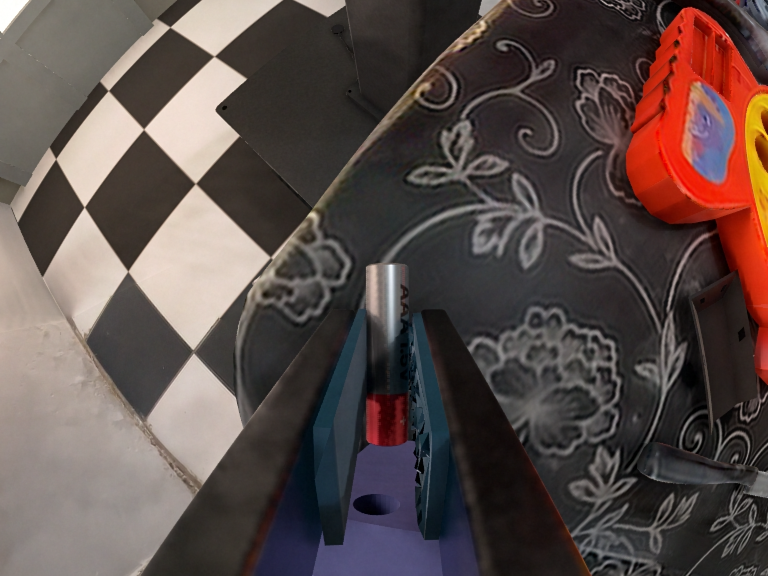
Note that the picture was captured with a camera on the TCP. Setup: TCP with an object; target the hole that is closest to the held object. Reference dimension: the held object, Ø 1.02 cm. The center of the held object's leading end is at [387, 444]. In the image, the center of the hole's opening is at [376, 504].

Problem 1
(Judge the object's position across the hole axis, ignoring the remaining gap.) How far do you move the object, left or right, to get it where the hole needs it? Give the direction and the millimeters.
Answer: 2.4 mm left
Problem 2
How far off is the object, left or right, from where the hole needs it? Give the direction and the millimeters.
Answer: 2.4 mm right
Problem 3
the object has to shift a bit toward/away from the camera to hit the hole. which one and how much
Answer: toward, 9.0 mm
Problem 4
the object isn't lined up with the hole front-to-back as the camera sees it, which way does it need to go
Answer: forward, toward the camera
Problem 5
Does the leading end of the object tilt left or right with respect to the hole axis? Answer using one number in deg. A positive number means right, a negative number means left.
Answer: 1
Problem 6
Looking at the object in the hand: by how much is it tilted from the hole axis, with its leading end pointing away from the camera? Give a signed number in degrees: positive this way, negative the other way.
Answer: 0
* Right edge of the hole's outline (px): [399, 504]
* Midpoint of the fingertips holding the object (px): [388, 348]
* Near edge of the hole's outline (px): [375, 515]
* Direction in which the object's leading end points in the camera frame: [0.00, 1.00, -0.07]
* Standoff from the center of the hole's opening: 12.3 mm
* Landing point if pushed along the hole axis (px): [386, 488]
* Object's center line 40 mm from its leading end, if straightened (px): [389, 282]
